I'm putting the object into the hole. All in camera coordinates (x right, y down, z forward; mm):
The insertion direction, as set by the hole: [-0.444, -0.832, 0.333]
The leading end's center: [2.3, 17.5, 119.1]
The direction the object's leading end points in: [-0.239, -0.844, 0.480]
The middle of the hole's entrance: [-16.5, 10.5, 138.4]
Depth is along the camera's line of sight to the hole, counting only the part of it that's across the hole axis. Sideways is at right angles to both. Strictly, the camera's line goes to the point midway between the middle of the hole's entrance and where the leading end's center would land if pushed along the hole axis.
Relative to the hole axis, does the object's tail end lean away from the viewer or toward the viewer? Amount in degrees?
9 degrees toward
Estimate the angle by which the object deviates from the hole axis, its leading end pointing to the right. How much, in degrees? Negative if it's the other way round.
12
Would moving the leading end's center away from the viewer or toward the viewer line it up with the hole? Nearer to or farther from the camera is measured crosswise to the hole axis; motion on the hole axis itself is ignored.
Away
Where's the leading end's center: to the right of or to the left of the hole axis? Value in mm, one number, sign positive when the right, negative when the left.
12
